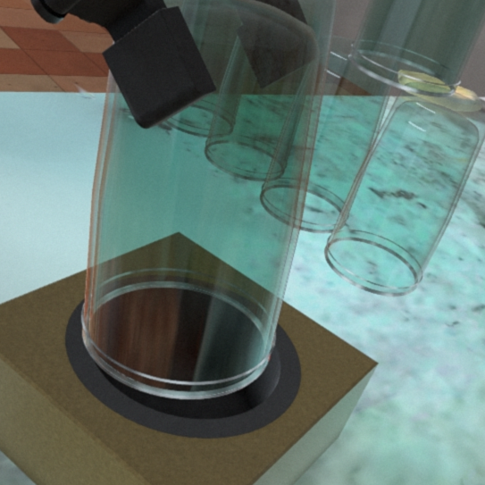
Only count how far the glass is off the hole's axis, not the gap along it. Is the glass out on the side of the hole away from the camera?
No
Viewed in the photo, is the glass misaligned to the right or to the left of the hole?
Left
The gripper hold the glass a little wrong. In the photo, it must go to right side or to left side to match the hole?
Right side
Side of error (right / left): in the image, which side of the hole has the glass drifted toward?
Left
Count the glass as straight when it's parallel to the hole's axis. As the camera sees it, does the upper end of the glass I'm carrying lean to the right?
No
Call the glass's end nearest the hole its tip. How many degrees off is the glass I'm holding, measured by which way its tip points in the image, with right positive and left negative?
4°
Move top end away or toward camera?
toward
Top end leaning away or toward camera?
away
